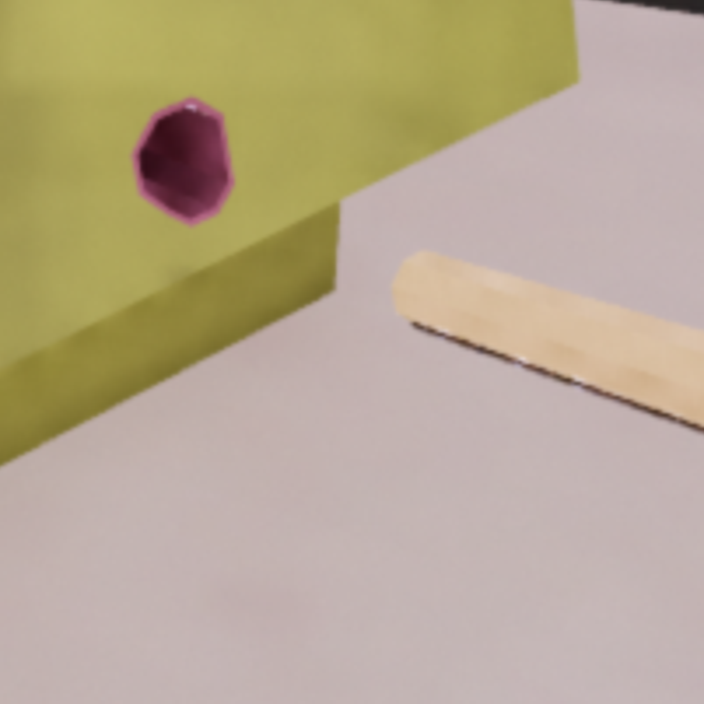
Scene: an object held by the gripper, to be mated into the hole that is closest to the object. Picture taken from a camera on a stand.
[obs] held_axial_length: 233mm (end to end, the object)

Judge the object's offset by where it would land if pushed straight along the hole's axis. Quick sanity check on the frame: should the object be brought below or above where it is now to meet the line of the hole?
Above
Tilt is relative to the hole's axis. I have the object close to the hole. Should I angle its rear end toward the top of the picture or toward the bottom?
Bottom
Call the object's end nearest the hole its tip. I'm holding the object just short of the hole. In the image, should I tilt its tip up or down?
Up
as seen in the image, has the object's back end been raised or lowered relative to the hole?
it's been raised.
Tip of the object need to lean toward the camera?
Yes
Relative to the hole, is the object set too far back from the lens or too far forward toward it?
Too far back from the lens, 4.7 mm.
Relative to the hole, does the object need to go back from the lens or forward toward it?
Forward toward the lens, 4.7 mm.
